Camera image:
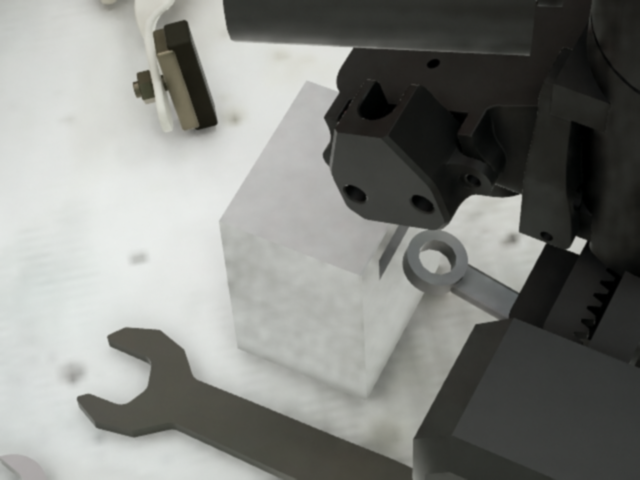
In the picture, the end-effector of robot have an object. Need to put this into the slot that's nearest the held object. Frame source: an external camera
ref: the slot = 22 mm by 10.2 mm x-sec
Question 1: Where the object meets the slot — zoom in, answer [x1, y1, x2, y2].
[360, 170, 550, 360]
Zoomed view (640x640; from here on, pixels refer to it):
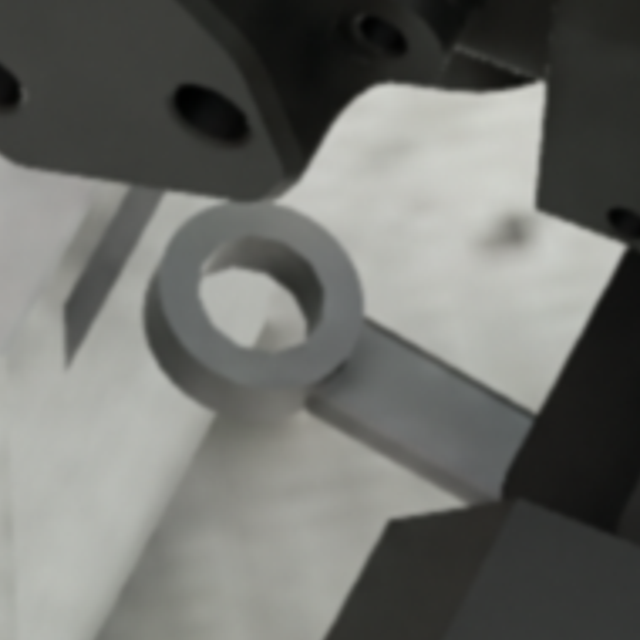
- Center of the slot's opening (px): [120, 238]
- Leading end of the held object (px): [161, 257]
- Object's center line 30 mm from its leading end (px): [476, 433]
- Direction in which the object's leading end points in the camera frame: [-0.87, -0.49, 0.07]
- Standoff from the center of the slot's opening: 3.9 mm
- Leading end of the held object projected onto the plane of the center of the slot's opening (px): [118, 241]
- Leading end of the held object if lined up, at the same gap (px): [163, 255]

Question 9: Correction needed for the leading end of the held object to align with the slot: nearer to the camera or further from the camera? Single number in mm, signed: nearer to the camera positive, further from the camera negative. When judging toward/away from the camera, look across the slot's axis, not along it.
-0.3

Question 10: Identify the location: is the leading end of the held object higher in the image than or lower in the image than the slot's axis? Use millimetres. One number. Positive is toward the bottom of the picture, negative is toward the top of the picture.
+0.2

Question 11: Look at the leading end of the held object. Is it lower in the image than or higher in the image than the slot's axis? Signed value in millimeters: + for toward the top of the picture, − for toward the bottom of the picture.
-0.2

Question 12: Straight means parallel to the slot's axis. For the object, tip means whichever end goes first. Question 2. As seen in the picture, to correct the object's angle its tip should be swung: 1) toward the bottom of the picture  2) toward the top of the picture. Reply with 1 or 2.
1

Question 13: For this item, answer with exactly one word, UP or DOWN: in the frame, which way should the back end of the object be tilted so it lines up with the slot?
UP

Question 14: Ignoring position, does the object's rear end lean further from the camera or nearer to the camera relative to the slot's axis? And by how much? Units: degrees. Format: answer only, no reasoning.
Further, 12 degrees

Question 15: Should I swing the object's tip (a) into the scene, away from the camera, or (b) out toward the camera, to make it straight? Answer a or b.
a
